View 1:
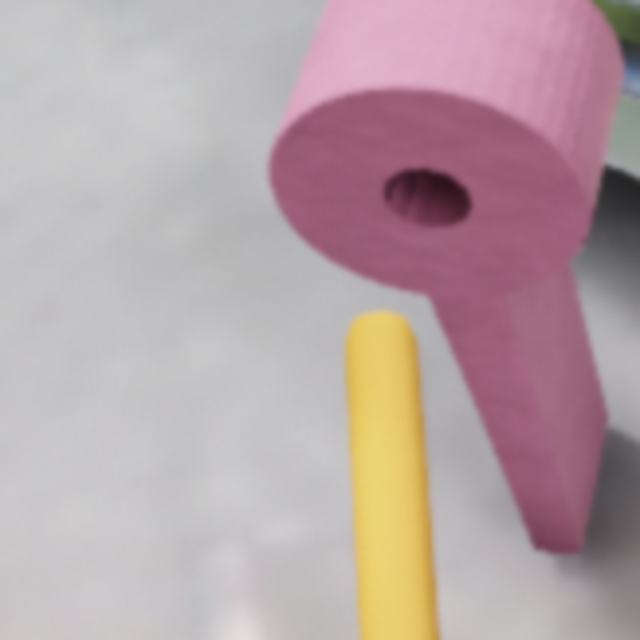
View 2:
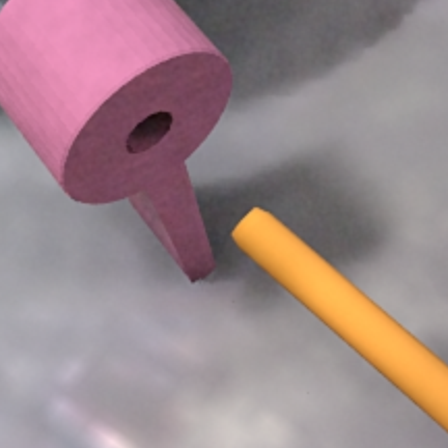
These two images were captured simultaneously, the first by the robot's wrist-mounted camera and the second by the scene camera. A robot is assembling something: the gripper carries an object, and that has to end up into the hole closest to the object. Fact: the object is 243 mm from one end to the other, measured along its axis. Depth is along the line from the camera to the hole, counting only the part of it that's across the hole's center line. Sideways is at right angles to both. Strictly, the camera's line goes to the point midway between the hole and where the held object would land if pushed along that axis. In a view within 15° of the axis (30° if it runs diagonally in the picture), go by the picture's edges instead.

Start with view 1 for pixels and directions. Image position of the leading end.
[379, 325]
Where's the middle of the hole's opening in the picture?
[427, 198]
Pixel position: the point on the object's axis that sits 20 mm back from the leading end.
[391, 508]
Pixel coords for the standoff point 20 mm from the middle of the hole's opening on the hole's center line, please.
[388, 334]
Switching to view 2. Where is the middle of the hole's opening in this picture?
[149, 132]
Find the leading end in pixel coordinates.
[243, 221]
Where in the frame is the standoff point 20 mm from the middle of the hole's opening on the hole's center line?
[223, 223]
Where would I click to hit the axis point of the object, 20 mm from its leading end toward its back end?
[351, 315]
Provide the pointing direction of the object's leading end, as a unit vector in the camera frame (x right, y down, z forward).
[-0.71, -0.67, 0.20]
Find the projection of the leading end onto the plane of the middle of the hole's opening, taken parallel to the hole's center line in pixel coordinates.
[150, 109]
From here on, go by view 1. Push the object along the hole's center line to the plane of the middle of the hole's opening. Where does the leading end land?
[428, 159]
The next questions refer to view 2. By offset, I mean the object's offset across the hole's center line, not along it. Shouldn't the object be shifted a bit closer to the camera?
No
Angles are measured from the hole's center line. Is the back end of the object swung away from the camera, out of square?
Yes
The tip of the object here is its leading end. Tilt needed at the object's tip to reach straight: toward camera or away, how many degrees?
Away, 14°
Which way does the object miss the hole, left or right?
right
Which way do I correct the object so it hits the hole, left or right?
left
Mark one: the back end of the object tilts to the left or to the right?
right
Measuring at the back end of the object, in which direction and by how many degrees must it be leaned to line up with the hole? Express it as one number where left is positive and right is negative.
+9°
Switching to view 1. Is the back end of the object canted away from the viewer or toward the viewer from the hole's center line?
Away
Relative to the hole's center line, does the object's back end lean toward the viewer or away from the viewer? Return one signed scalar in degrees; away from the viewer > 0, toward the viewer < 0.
6
